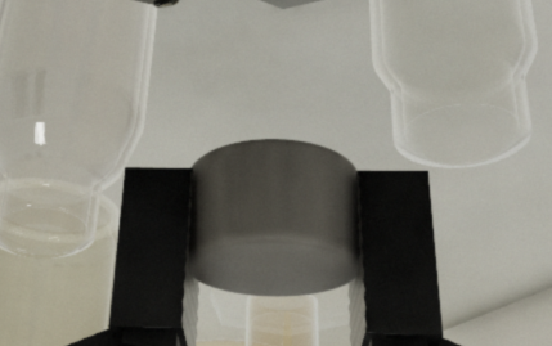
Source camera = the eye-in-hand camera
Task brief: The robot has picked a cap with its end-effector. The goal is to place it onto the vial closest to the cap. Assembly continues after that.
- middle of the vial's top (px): (463, 147)
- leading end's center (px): (272, 175)
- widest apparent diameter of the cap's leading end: 170 px
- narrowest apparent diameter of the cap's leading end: 72 px
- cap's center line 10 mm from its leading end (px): (271, 253)
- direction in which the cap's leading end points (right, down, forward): [0.05, -0.90, 0.43]
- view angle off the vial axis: 60.9°
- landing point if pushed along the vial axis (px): (273, 141)
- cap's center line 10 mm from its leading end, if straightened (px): (271, 252)
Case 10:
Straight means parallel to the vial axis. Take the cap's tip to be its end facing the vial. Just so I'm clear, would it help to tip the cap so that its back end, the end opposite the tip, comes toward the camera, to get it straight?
Yes
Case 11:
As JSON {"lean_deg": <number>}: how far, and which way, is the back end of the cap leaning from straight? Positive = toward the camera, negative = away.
{"lean_deg": -2.6}
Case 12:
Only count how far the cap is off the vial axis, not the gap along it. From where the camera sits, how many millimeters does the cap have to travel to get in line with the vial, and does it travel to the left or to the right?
23 mm, to the right
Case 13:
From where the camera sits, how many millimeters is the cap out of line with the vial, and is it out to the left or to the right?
23 mm, to the left
